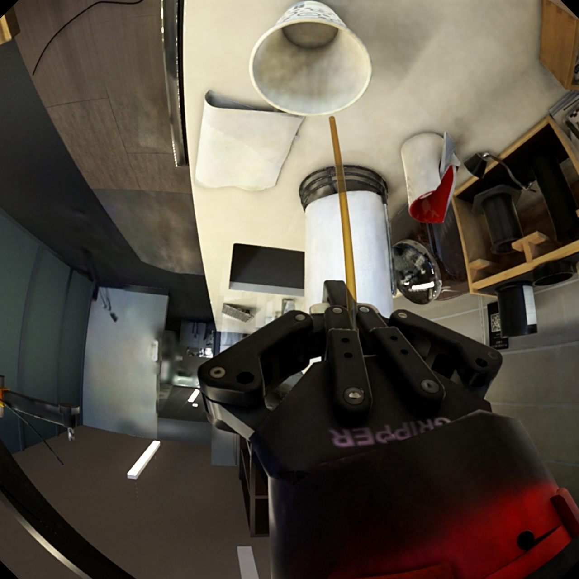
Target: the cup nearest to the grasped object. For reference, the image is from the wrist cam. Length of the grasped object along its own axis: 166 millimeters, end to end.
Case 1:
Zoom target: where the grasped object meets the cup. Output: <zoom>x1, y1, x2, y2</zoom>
<zoom>210, 20, 450, 260</zoom>
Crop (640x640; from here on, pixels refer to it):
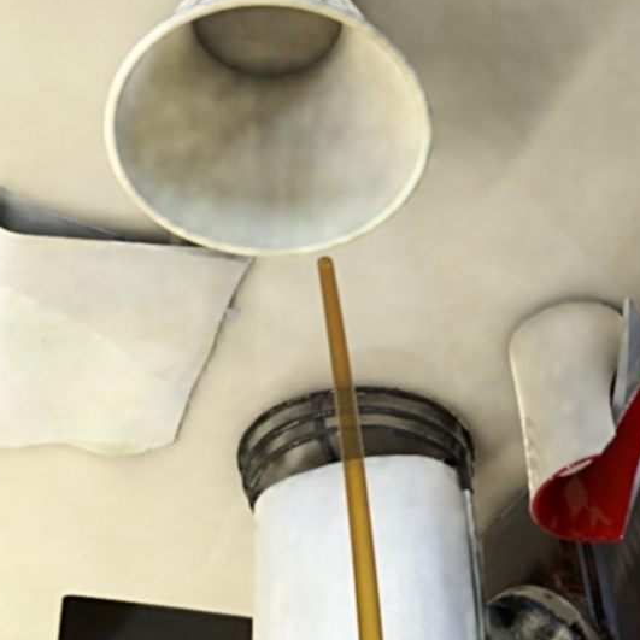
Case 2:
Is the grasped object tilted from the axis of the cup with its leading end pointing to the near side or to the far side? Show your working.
If it were straight, the grasped object would be seen about 39° from end-on
It's seen about 35° from end-on
Its back end leans 39 - 35 = 4° to the near side, so its leading end points to the far side
Answer: Far side
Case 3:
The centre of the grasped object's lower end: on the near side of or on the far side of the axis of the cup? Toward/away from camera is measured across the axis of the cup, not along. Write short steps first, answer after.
Leading end at (324, 261), cup at (270, 139)
Gap along the axis ≈ 16.5 mm
Pushed straight in, it lands at (321, 228)
Its miss has a component of 90.6 px to the far side
Scale that way ≈ 2.73 px/mm
Offset = 90.6 / 2.73 = 33.2 mm
Answer: Far side
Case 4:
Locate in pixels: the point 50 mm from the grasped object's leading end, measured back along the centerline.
(342, 375)
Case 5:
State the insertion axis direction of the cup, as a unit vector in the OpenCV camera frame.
[0.04, -0.97, 0.26]
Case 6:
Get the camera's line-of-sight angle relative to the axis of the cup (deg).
29°
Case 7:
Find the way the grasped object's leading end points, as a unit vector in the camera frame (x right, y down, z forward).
[0.01, -0.94, 0.34]
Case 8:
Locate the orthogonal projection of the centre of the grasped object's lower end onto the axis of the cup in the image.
(270, 169)
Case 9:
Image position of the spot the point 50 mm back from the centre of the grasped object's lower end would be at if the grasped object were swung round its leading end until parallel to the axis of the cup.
(334, 386)
